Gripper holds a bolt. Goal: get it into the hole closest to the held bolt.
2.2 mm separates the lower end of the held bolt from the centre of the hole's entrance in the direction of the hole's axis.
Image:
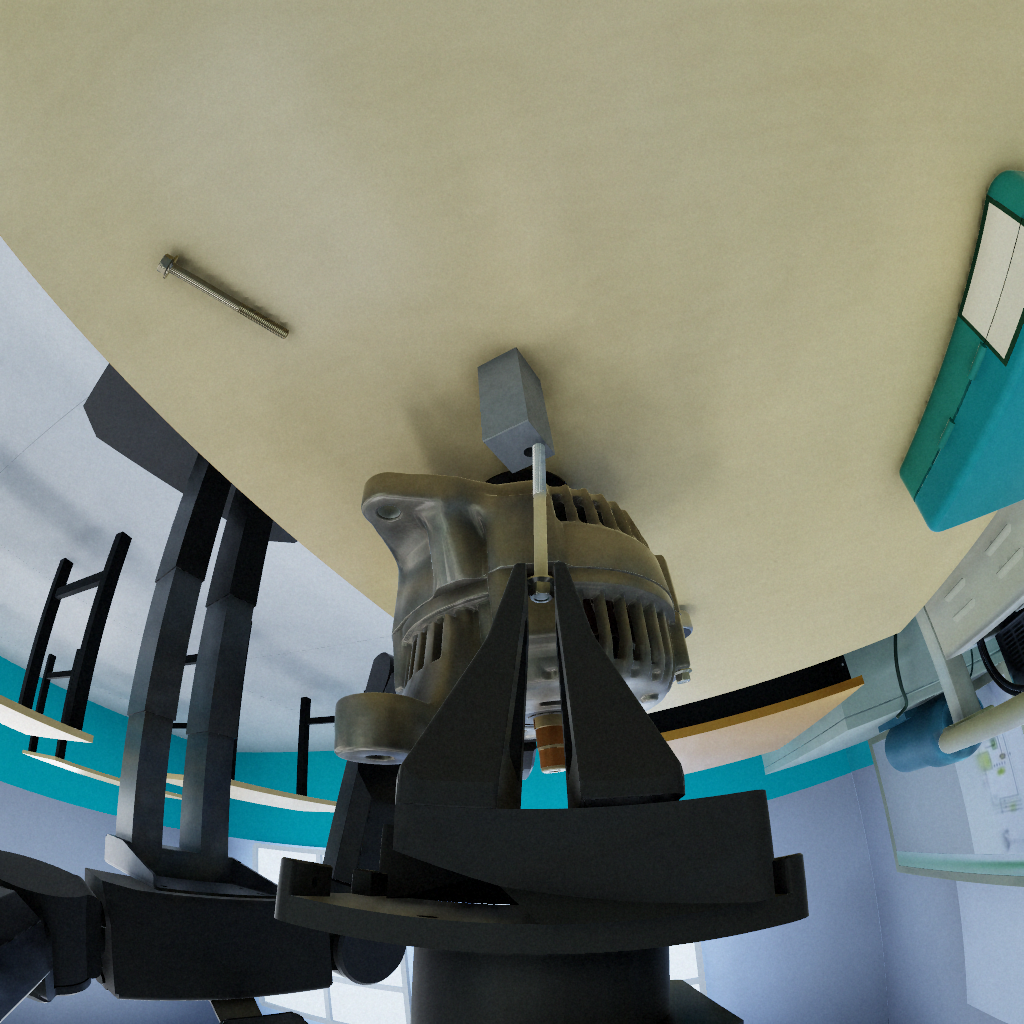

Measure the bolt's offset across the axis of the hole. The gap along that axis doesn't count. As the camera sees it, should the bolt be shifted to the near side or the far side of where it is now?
the far side

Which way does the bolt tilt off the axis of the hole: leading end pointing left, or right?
Right

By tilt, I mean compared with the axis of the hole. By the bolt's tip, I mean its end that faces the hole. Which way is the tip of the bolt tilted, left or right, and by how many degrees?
Right, 6 degrees
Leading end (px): (538, 446)
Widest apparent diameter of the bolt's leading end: 13 px
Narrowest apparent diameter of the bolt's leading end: 9 px
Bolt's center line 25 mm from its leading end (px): (539, 497)
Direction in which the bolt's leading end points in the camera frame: [0.02, -0.80, 0.60]
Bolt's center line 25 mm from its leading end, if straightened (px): (547, 497)
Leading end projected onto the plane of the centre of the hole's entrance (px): (537, 442)
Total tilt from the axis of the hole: 6°
